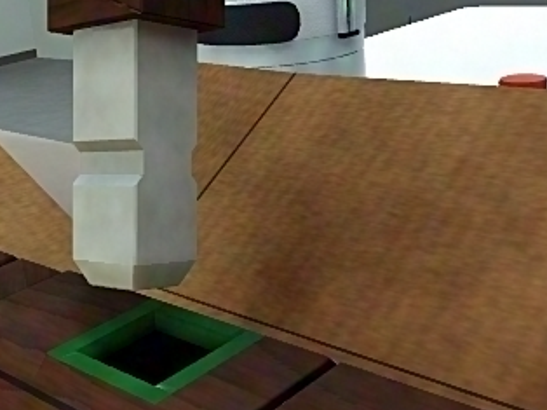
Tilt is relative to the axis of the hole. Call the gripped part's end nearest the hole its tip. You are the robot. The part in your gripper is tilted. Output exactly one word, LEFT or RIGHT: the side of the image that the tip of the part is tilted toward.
LEFT
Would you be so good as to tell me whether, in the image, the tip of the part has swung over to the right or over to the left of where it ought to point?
It has swung 7° over to the left.
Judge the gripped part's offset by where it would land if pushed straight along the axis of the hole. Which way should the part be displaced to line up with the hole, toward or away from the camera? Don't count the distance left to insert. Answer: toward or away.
toward
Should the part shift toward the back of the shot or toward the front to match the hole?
Toward the front
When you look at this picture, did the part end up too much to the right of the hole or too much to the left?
left
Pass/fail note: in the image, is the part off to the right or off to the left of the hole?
Off to the left
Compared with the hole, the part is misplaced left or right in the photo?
Left
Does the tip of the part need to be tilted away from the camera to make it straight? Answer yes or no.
yes
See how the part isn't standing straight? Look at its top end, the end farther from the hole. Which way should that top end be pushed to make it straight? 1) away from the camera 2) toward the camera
2
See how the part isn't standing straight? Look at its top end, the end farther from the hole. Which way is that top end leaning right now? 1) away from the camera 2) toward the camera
1
